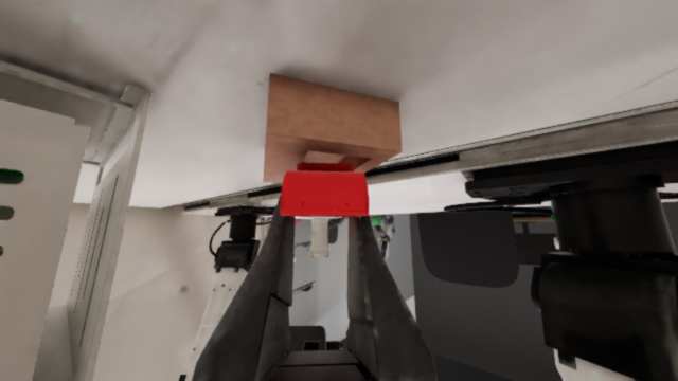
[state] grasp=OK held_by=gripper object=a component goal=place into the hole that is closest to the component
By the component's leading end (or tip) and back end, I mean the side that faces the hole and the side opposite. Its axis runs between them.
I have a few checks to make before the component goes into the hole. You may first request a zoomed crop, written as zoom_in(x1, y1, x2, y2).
zoom_in(150, 20, 460, 330)
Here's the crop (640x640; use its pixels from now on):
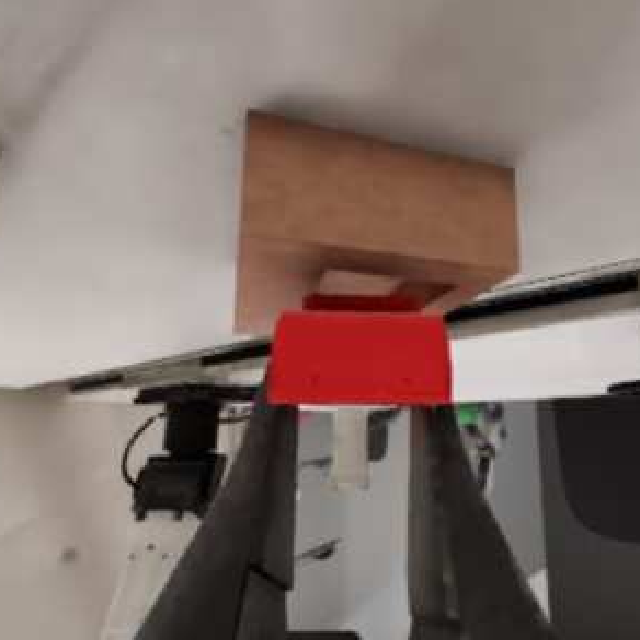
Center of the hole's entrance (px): (361, 310)
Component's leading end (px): (361, 308)
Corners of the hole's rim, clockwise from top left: (327, 269), (459, 285), (381, 335), (291, 328)
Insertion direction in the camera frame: [0.00, -0.98, 0.18]
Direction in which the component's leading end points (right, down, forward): [0.00, -0.99, 0.13]
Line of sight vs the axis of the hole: 74 deg
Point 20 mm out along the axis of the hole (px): (360, 374)
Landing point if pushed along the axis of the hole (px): (362, 280)
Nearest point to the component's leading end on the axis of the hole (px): (361, 332)

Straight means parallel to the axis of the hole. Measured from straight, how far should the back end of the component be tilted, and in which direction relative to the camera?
3°, toward the camera

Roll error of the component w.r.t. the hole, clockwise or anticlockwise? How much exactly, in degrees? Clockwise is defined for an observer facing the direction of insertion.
Anticlockwise, 16 deg

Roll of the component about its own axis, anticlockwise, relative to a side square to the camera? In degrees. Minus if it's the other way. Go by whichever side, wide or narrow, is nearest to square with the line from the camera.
0

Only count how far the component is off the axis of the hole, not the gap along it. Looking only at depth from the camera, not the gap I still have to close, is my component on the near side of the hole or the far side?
It's on the near side.

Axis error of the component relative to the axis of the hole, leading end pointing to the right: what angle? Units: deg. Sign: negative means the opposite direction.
0
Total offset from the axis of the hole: 27.5 mm
